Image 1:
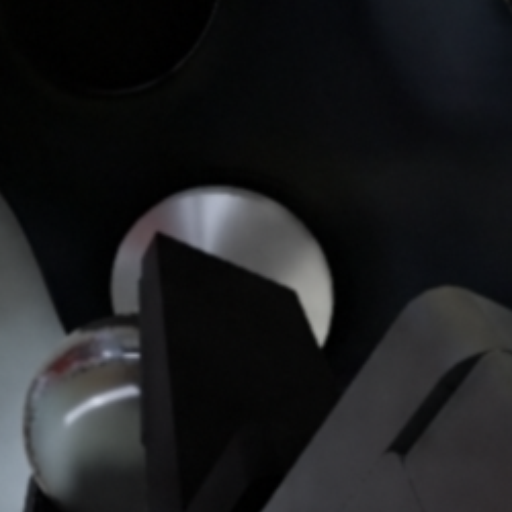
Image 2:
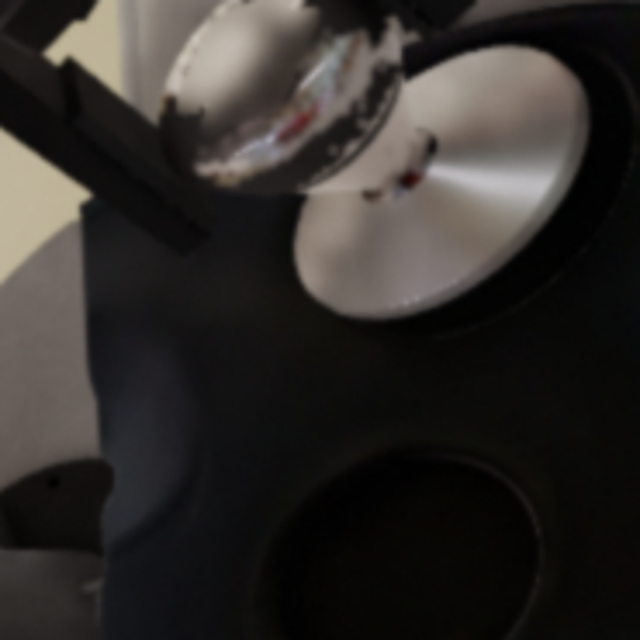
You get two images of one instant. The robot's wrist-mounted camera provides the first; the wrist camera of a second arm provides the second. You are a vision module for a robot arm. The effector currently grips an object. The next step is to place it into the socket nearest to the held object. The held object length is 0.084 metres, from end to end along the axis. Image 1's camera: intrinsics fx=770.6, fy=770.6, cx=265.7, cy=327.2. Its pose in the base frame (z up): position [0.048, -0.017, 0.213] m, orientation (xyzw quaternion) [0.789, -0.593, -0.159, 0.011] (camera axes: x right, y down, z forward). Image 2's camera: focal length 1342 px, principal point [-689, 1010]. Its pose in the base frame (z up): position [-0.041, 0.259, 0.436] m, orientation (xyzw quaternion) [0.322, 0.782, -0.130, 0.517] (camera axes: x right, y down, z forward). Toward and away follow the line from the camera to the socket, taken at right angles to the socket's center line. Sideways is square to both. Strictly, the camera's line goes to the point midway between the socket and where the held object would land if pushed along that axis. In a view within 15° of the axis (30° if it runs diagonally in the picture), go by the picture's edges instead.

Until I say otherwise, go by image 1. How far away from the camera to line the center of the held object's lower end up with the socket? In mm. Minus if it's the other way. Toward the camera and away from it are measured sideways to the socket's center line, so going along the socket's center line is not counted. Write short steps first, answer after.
Image 1: leading end at [223, 294], socket at [232, 290]
Image 2: leading end at [436, 192], socket at [457, 195]
Let g be the gap along the axis, d the offset away from image 1's camera, and s the offset downward in image 1
s ≈ -0.3 mm
In image 1 it looks 2.6 mm out along the axis: 0.32 g + 0.95 d = 2.6
In image 2 it looks 4.4 mm out along the axis: 0.48 g - 0.72 d + 0.51 s = 4.4
Solving: g = 9.0 mm, d = -0.3 mm
Answer: +0.3
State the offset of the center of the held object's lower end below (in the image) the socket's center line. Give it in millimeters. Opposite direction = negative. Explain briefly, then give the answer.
Leading end at [223, 294], socket at [232, 290]
Gap along the axis ≈ 9.0 mm
Pushed straight in, it lands at [232, 289]
Its miss has a component of 1.1 px up in the image
Scale that way ≈ 3.62 px/mm
Offset = 1.1 / 3.62 = 0.3 mm
Answer: -0.3
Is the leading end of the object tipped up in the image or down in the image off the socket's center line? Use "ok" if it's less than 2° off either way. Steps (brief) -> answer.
Leading end at [223, 294]
50 mm back along its center line: [176, 374]
If it were straight, that would be at [151, 335]
The difference has a component of 46.9 px down in the image
At about 4.88 px/mm, that's 46.9 / 4.88 = 9.6 mm
Its back end leans asin(9.6 / 50) = 11° that way, so its leading end points up in the image
Answer: Up
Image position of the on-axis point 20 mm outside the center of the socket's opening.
[210, 303]
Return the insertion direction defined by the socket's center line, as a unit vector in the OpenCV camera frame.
[0.24, -0.21, 0.95]
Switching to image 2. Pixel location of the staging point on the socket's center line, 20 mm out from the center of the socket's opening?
[414, 184]
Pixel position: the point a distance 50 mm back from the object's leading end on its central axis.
[324, 118]
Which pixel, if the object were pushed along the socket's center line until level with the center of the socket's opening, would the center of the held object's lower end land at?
[456, 197]
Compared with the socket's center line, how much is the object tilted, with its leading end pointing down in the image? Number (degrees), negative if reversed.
+9
